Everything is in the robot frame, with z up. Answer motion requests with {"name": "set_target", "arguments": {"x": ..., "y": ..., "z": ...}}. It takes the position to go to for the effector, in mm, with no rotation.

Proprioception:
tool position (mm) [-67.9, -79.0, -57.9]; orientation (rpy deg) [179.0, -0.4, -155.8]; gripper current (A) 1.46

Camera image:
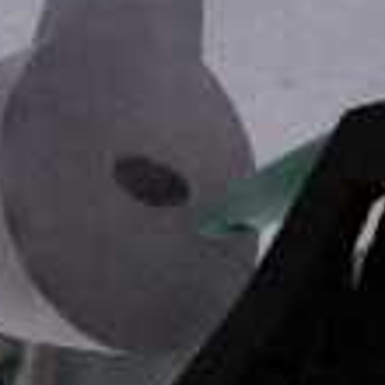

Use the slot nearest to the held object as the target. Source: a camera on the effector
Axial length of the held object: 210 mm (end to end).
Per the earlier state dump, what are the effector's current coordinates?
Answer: [-67.9, -79.0, -57.9]
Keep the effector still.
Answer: {"name": "set_target", "arguments": {"x": -67.9, "y": -79.0, "z": -57.9}}
